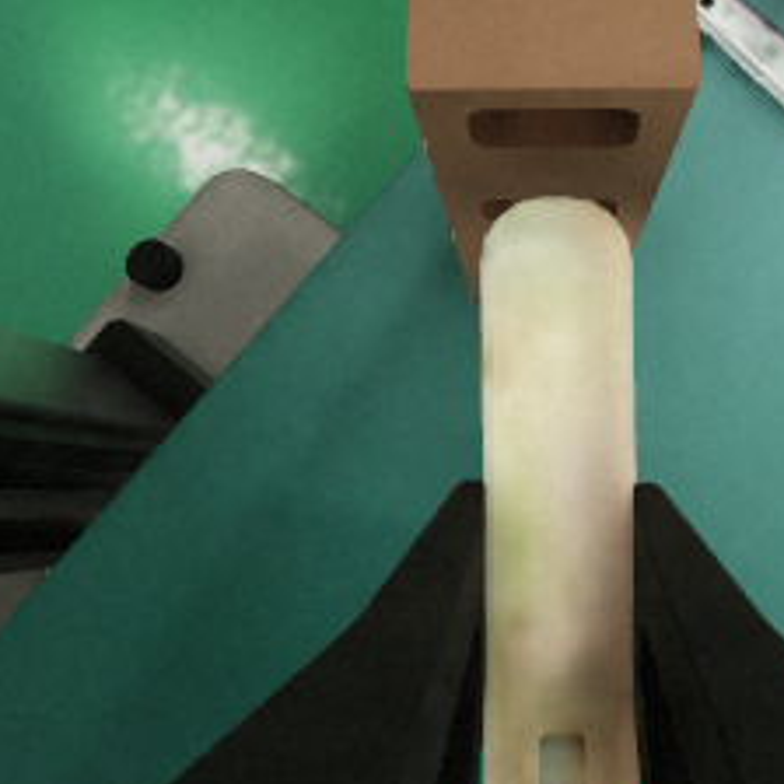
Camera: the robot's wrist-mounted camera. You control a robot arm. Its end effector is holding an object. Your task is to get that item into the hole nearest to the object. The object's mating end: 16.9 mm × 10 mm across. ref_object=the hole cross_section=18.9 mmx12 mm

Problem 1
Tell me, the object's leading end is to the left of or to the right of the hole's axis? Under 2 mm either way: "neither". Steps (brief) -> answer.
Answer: Leading end at (555, 198), hole at (553, 129)
Gap along the axis ≈ 6.4 mm
Pushed straight in, it lands at (555, 145)
Its miss has a component of 1.6 px to the right
Scale that way ≈ 8.83 px/mm
Offset = 1.6 / 8.83 = 0.2 mm
So: neither
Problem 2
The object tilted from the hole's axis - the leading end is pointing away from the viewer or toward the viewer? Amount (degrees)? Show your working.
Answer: If it were straight, the object would be seen about 73° from end-on
It's seen about 88° from end-on
Its tail end leans 88 - 73 = 15° away from the viewer, so its leading end points toward the viewer
So: toward, 15°
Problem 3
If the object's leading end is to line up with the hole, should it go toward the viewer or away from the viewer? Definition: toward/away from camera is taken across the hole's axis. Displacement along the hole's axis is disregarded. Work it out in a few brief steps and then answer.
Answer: Leading end at (555, 198), hole at (553, 129)
Gap along the axis ≈ 6.4 mm
Pushed straight in, it lands at (555, 145)
Its miss has a component of 16.1 px away from the viewer
Scale that way ≈ 3.1 px/mm
Offset = 16.1 / 3.1 = 5.2 mm
So: toward
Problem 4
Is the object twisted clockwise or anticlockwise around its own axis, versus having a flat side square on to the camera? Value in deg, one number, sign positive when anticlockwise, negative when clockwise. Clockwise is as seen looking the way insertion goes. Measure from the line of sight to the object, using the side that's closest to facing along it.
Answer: -3
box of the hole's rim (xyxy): [464, 108, 644, 148]
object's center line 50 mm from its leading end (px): (558, 646)
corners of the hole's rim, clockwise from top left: (464, 109), (644, 108), (633, 147), (471, 148)
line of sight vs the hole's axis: 69°
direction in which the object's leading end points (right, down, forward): [0.00, -1.00, 0.05]
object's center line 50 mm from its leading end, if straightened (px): (558, 681)
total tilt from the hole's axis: 15°
